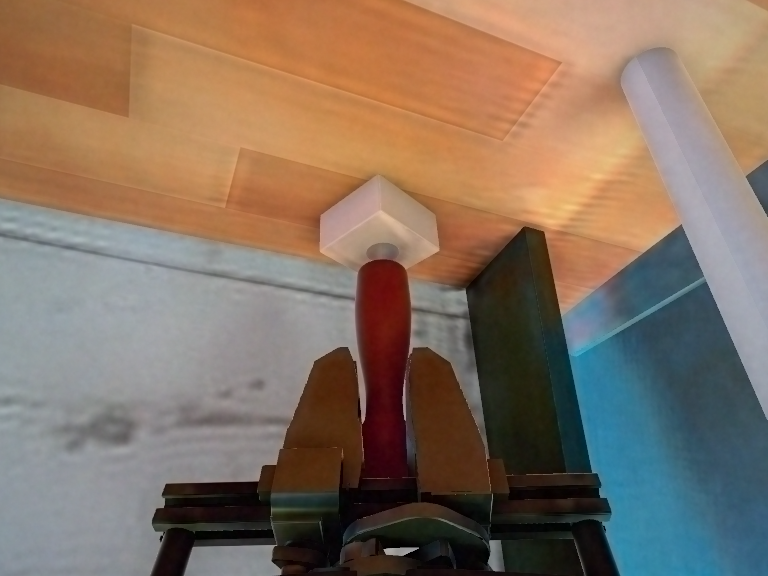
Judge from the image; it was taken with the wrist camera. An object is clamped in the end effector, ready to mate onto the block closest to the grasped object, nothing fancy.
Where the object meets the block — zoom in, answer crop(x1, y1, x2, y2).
crop(210, 150, 570, 510)
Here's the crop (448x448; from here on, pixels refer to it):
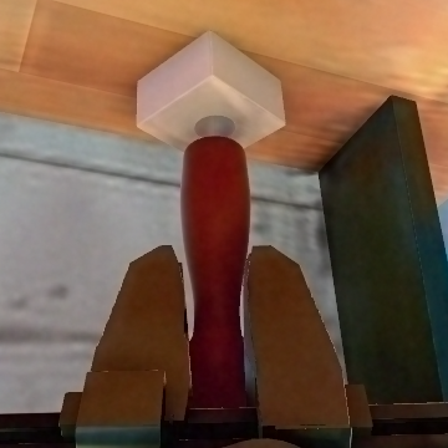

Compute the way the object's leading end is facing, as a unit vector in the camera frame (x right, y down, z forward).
[-0.01, -0.79, 0.62]

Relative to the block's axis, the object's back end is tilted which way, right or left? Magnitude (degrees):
2° left

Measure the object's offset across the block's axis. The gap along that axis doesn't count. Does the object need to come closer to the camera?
Yes.

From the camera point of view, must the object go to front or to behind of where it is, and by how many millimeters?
To front, 4.4 mm

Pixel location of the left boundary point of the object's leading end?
[183, 156]

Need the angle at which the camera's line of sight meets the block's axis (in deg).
53

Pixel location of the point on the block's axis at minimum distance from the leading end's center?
[212, 146]

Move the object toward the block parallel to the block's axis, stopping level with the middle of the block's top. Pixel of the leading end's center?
[213, 135]

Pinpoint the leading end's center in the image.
[214, 155]

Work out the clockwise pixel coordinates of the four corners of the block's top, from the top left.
[134, 127], [212, 75], [287, 125], [210, 168]

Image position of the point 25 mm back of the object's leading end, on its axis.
[215, 232]

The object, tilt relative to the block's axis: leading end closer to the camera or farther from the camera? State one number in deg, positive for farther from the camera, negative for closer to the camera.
5

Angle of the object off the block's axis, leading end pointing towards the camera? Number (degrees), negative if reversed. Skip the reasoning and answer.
-5

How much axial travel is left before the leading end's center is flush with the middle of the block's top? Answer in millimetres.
6.6 mm
